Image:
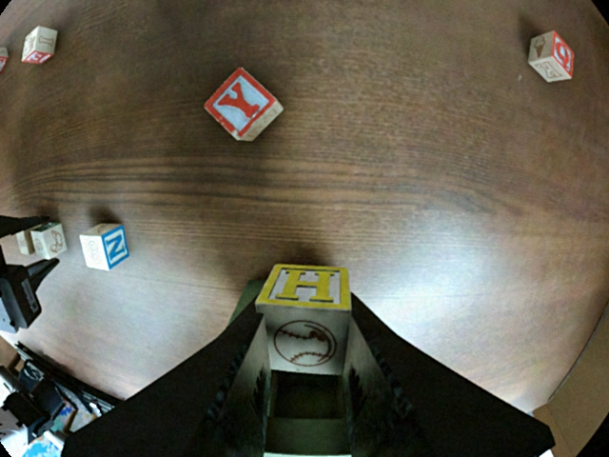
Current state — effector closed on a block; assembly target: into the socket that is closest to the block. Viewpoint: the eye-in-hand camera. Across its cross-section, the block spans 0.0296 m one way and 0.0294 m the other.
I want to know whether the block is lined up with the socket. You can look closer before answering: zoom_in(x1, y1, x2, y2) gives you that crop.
zoom_in(160, 207, 410, 457)
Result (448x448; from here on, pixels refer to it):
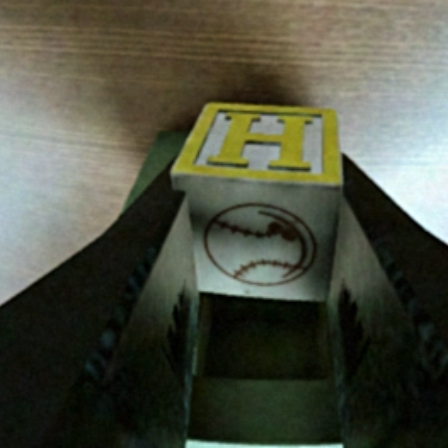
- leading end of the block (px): (263, 250)
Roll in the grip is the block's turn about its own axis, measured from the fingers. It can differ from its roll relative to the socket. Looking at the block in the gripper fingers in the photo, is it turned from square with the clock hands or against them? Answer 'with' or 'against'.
with
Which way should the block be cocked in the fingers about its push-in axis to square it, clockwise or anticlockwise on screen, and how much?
anticlockwise, 8°
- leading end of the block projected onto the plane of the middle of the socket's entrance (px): (263, 304)
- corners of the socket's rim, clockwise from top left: (207, 280), (322, 283), (329, 379), (190, 375)
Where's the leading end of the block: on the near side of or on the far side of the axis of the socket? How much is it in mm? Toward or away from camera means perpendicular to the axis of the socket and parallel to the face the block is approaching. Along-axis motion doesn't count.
7.8 mm to the far side
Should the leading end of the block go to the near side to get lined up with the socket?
yes
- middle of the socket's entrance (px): (262, 328)
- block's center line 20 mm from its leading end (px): (263, 180)
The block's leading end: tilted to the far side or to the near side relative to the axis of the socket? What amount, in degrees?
1 degree to the near side
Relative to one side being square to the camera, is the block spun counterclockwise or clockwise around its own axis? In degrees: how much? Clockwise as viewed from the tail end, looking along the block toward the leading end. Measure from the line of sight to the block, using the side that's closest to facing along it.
6 degrees clockwise
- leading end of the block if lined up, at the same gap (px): (262, 275)
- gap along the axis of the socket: 20.0 mm
